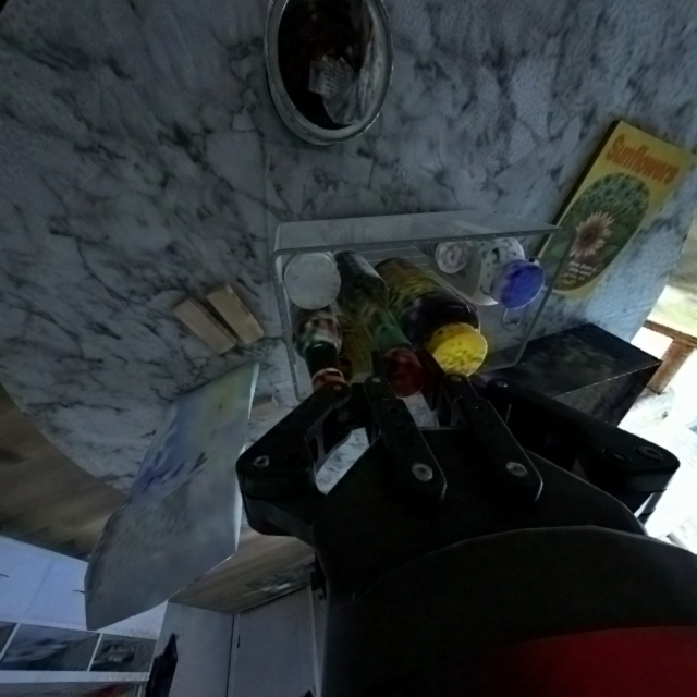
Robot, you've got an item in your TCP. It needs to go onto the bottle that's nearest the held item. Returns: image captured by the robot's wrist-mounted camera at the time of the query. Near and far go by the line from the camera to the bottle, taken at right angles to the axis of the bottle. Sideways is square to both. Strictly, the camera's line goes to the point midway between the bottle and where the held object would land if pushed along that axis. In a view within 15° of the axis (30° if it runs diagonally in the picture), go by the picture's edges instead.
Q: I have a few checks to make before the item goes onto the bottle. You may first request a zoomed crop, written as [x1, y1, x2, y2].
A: [340, 310, 450, 420]
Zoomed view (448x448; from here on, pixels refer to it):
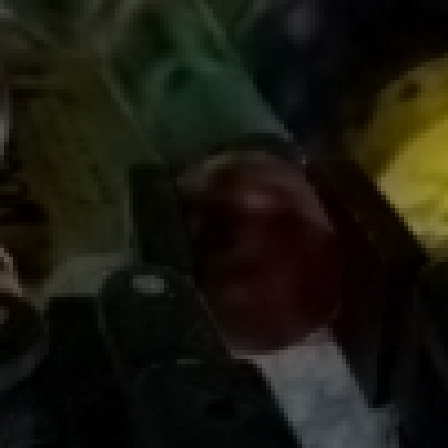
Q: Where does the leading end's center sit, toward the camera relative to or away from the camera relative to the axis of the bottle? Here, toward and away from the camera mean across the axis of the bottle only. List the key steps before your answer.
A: Leading end at (237, 221), bottle at (246, 186)
Gap along the axis ≈ 8.9 mm
Pushed straight on, it lands at (217, 187)
Its miss has a component of 14.1 px toward the camera
Scale that way ≈ 4.48 px/mm
Offset = 14.1 / 4.48 = 3.1 mm
=> Toward
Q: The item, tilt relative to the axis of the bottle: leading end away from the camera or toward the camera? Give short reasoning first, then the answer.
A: If it were straight, the item would be seen about 45° from end-on
It's seen about 32° from end-on
Its back end leans 45 - 32 = 13° toward the camera, so its leading end points away from the camera
=> Away
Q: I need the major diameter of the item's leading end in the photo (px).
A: 160 px
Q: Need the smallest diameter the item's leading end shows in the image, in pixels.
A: 135 px
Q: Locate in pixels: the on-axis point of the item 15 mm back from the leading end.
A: (256, 274)
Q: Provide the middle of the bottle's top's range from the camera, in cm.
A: 17.8 cm
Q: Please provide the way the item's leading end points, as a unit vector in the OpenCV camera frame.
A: [-0.01, -0.45, 0.89]
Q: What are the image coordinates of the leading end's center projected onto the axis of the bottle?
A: (267, 220)
